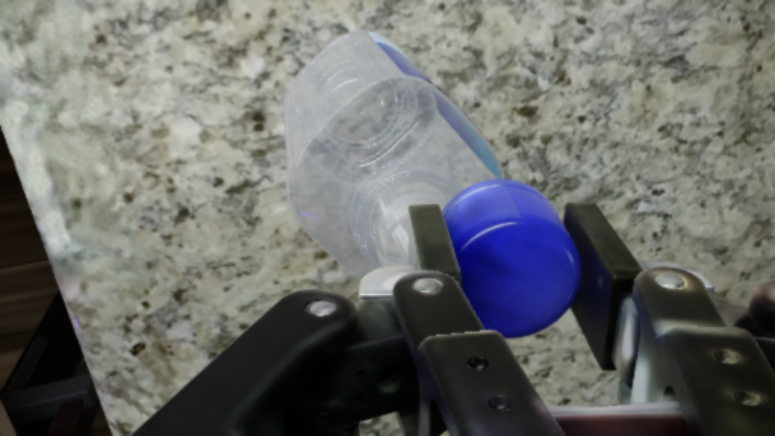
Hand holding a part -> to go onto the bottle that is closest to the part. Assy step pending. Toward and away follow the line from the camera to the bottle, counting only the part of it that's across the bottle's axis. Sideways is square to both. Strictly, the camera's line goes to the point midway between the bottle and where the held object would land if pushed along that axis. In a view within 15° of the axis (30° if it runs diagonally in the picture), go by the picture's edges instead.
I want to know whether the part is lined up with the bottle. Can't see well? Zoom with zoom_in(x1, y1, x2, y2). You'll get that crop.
zoom_in(370, 60, 720, 410)
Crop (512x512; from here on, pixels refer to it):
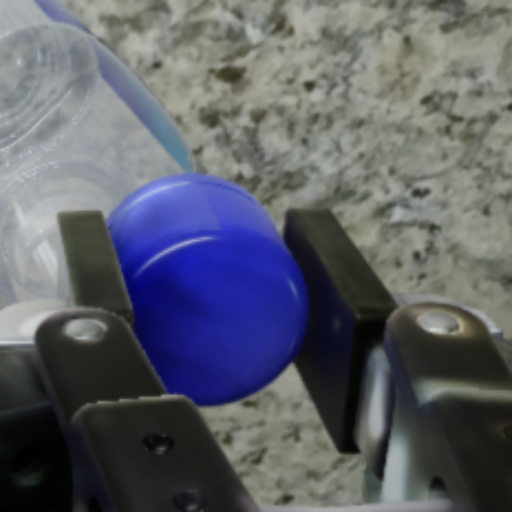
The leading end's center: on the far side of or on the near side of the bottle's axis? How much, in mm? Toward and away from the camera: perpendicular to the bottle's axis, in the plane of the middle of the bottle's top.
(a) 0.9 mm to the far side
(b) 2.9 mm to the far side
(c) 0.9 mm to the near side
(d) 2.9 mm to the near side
c
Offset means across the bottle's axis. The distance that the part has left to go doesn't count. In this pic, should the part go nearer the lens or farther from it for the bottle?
Farther
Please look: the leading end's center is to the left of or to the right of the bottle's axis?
right
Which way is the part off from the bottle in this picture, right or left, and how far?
Right, 16.4 mm
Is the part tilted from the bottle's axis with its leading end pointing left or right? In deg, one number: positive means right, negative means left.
+6
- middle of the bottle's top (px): (84, 279)
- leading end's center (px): (184, 260)
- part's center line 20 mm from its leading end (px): (207, 316)
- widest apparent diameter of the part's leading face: 188 px
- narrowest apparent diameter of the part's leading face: 167 px
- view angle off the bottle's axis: 26 deg
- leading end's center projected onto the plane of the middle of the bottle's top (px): (162, 229)
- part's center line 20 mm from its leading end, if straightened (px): (221, 312)
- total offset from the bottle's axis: 16.5 mm
